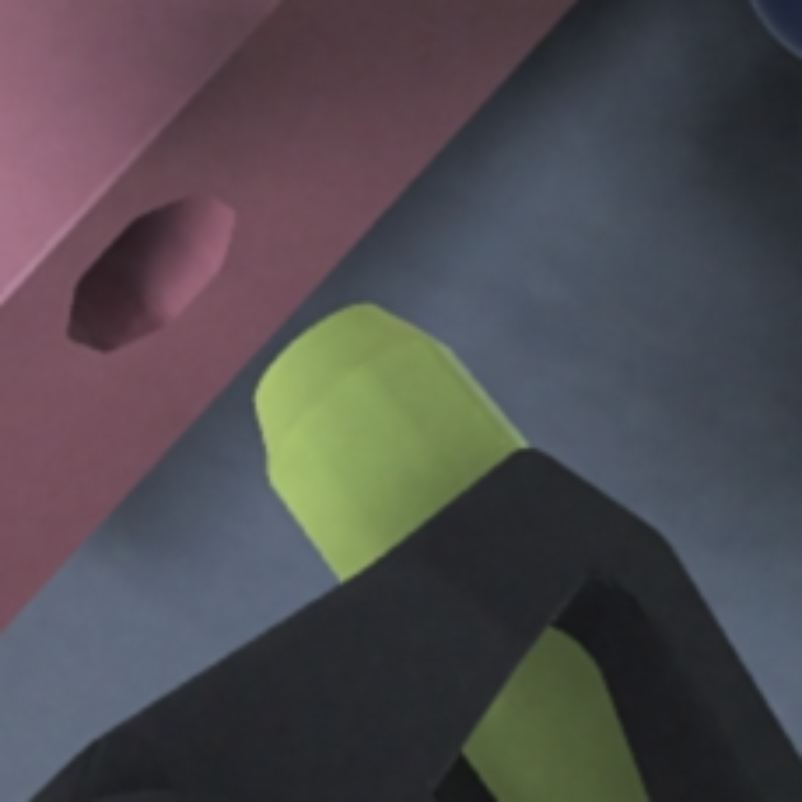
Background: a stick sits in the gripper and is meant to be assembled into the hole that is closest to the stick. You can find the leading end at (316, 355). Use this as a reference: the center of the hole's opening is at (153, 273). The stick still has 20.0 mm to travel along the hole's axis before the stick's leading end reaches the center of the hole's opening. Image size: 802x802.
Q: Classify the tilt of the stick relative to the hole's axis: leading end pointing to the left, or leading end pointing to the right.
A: Right

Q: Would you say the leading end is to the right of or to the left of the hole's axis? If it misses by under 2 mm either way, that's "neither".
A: Right

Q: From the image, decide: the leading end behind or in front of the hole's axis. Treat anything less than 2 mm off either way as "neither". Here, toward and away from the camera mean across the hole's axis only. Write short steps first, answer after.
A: Leading end at (316, 355), hole at (153, 273)
Gap along the axis ≈ 20.0 mm
Pushed straight in, it lands at (183, 212)
Its miss has a component of 24.2 px toward the viewer
Scale that way ≈ 5.19 px/mm
Offset = 24.2 / 5.19 = 4.7 mm
Answer: In front

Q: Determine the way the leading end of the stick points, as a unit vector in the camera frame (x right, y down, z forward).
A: [-0.59, -0.64, 0.49]

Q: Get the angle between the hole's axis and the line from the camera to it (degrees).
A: 61°

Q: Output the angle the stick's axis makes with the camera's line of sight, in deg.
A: 70°

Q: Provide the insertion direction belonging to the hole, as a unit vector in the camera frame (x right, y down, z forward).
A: [-0.65, -0.56, 0.52]
